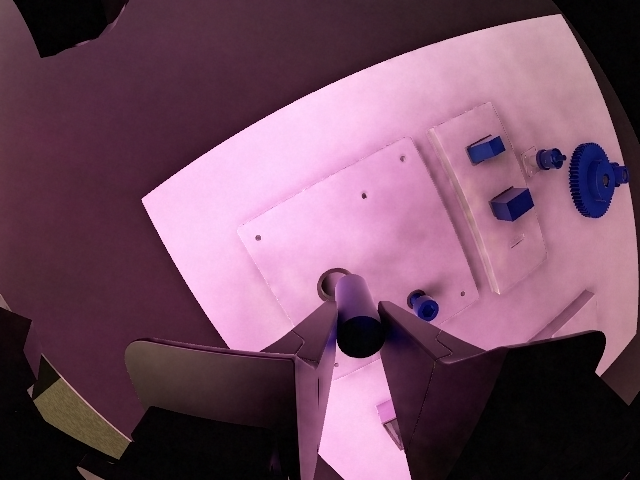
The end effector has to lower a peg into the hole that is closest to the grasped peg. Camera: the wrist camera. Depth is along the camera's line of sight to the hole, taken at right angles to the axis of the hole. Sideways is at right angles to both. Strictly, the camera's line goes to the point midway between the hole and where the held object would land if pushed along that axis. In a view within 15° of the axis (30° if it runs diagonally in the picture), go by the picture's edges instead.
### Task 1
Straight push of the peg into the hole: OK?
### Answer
No. Tilt the peg's rear end 4.3 degrees right, pivoting on its leading end. Shift the peg 6.9 mm left and 3.2 mm to the far side. Then slide it straight in.
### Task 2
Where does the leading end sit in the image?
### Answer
(351,289)
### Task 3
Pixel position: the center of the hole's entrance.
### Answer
(336,287)
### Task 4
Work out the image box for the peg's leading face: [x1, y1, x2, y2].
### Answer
[335, 273, 368, 304]
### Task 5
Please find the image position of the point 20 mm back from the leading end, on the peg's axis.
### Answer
(355,305)
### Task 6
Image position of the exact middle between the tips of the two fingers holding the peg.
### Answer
(353,313)
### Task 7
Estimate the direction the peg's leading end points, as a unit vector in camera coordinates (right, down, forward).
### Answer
[0.04, -0.16, 0.99]
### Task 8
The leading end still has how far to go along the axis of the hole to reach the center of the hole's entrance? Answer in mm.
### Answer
21.2 mm
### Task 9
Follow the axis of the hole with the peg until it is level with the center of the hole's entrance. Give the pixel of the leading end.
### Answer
(346,277)
